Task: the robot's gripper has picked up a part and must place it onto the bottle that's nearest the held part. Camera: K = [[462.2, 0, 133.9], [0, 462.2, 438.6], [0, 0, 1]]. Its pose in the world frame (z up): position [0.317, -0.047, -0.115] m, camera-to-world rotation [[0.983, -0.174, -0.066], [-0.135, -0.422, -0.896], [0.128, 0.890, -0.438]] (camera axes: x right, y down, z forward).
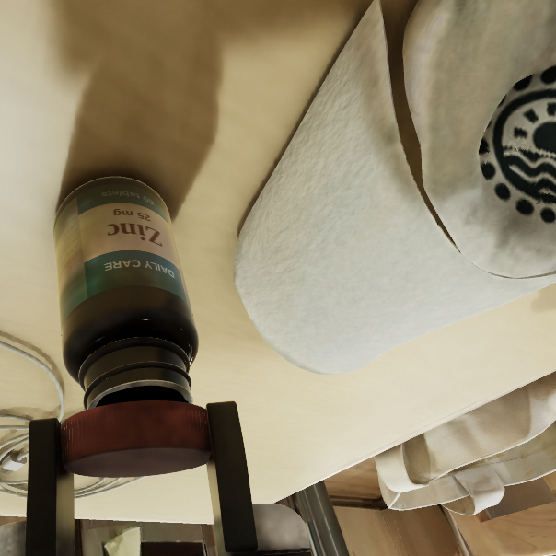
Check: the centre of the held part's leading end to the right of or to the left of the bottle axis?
left
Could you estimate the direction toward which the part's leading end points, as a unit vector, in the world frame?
[0.08, 0.20, -0.98]
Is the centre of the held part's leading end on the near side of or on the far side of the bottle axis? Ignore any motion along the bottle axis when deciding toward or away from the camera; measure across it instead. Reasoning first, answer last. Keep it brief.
Leading end at (136, 425), bottle at (140, 412)
Gap along the axis ≈ 15.4 mm
Pushed straight on, it lands at (129, 378)
Its miss has a component of 34.9 px to the near side
Scale that way ≈ 1.7 px/mm
Offset = 34.9 / 1.7 = 20.5 mm
So: near side
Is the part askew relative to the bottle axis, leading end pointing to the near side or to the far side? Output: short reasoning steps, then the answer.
Leading end at (136, 425)
10 mm back along its center line: (139, 461)
If it were straight, that would be at (141, 458)
The difference has a component of 3.1 px to the far side
At about 1.5 px/mm, that's 3.1 / 1.5 = 2.1 mm
Its tail end leans asin(2.1 / 10) = 12° that way, so its leading end points to the near side
So: near side
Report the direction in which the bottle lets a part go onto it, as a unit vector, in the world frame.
[0.00, 0.00, -1.00]
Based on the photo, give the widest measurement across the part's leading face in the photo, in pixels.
153
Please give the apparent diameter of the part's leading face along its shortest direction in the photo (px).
42
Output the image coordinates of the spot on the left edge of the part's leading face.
(61, 431)
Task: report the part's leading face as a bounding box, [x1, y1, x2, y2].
[60, 400, 212, 443]
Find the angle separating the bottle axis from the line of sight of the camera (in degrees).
61
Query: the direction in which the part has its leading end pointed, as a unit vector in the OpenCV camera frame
[-0.07, -0.97, 0.24]
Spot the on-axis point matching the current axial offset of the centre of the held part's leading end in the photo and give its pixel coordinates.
(146, 454)
